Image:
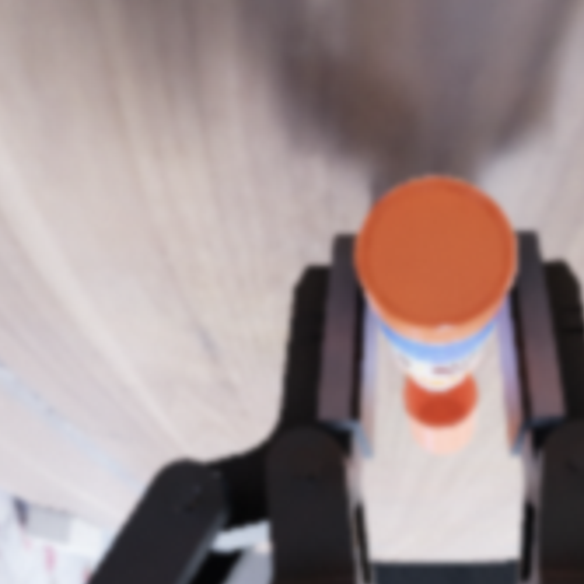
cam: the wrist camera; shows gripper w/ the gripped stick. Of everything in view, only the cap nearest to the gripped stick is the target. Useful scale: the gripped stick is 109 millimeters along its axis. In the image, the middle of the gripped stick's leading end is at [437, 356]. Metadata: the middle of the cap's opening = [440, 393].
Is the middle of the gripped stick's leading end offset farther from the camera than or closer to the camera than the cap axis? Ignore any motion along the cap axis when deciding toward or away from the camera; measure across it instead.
Farther
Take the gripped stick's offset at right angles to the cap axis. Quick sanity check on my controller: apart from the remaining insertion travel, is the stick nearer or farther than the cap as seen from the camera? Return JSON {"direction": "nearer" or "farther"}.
{"direction": "farther"}
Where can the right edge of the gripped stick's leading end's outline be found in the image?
[471, 354]
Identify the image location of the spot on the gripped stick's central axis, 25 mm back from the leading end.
[437, 343]
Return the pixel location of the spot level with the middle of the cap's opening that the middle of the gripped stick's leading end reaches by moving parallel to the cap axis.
[439, 382]
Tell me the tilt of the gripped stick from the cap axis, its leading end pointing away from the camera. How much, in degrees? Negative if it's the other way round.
14
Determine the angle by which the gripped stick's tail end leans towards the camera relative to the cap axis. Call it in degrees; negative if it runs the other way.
14
